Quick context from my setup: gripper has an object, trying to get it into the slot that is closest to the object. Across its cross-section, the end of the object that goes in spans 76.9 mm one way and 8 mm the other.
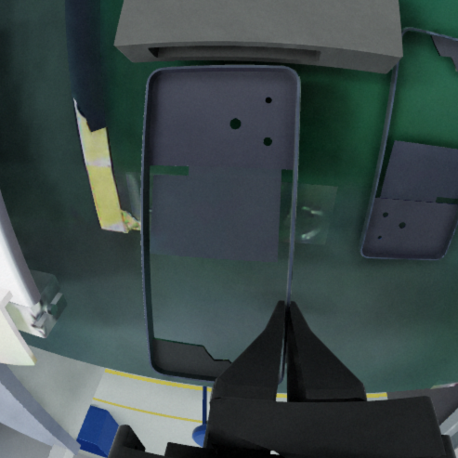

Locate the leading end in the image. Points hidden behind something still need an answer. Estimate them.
(222,66)
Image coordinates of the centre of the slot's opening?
(232,51)
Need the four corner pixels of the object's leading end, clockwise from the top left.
(154,66), (293,65), (292,70), (159,71)
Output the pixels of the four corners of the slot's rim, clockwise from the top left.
(146,47), (321,51), (318,61), (155,57)
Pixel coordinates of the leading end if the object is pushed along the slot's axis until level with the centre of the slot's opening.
(223,58)
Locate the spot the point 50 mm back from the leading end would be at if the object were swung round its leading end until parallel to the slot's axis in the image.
(213,166)
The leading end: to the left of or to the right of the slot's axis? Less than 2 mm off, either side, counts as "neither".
Left
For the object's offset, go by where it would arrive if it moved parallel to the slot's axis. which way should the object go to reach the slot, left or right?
right
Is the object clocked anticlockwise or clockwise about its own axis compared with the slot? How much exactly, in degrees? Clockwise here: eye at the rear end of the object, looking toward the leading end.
Anticlockwise, 1 deg
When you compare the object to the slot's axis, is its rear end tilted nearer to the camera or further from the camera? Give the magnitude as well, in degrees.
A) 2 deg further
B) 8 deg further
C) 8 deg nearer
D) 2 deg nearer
A
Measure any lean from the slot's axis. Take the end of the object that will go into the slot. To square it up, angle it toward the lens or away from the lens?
Away from the lens
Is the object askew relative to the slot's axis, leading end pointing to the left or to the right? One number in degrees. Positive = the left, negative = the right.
2
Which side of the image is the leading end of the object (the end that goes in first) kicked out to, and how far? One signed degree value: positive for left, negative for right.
2°
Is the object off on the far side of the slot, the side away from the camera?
Yes
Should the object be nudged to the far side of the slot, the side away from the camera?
No
